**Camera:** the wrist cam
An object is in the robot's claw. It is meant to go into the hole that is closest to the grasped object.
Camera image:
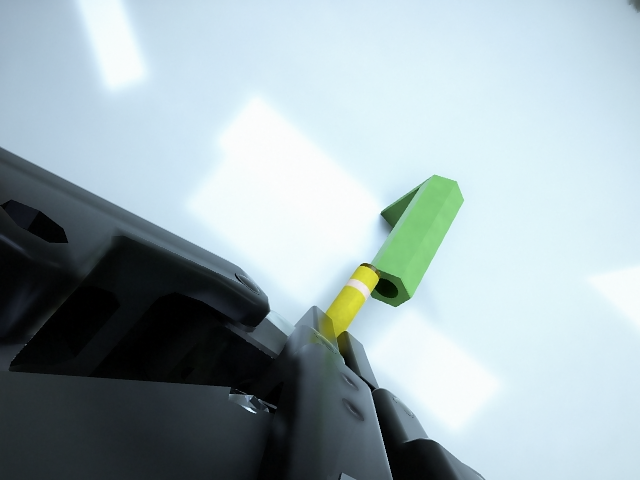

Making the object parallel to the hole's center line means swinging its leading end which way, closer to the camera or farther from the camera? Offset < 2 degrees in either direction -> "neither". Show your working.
If it were straight, the object would be seen about 52° from end-on
It's seen about 57° from end-on
Its back end leans 57 - 52 = 5° farther from the camera, so its leading end points closer to the camera
Final answer: Farther
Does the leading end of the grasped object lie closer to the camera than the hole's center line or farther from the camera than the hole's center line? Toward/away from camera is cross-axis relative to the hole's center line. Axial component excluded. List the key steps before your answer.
Leading end at (370, 270), hole at (385, 288)
Gap along the axis ≈ 2.4 mm
Pushed straight in, it lands at (373, 265)
Its miss has a component of 12.9 px closer to the camera
Scale that way ≈ 1.89 px/mm
Offset = 12.9 / 1.89 = 6.8 mm
Final answer: Closer
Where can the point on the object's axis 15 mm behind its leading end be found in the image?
(346, 305)
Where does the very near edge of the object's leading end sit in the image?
(373, 265)
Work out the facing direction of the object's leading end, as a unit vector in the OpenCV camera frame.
[0.53, -0.66, 0.53]
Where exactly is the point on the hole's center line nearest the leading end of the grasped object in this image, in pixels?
(382, 293)
